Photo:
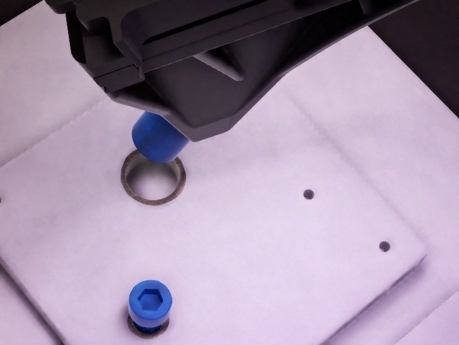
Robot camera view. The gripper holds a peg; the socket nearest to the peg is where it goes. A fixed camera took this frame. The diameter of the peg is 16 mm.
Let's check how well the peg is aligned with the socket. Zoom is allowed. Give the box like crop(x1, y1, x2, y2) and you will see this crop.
crop(60, 80, 220, 240)
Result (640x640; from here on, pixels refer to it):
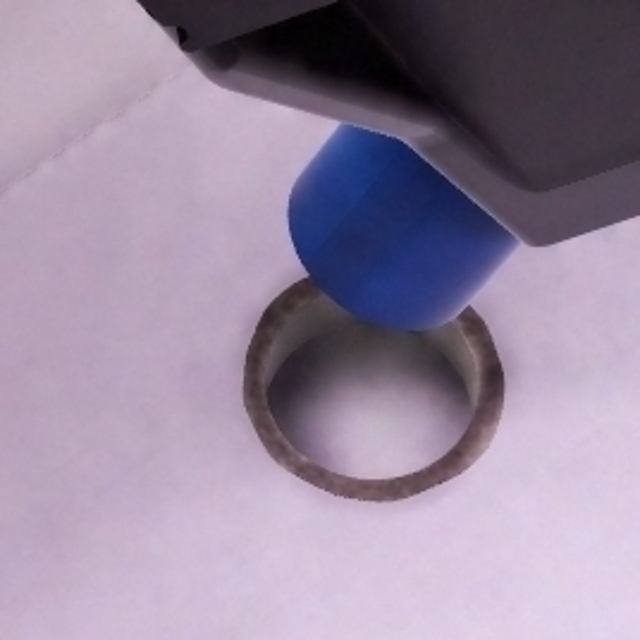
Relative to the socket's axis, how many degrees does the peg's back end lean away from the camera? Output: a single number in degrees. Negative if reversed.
9.6
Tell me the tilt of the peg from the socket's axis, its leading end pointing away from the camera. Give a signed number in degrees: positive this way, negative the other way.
-9.6
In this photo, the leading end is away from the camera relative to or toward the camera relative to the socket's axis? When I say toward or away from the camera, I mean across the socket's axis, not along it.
Toward
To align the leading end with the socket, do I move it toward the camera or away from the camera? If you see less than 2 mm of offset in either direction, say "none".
Away
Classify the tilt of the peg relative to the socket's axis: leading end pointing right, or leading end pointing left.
Left
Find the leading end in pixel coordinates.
(382, 242)
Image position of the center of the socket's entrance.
(372, 380)
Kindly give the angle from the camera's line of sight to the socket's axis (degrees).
25.0°
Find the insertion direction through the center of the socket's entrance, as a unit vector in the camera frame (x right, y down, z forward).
[-0.10, 0.42, 0.90]
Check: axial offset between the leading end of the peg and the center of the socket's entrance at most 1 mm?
No
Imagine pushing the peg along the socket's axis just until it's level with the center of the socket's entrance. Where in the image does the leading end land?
(364, 423)
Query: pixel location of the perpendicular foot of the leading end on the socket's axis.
(390, 196)
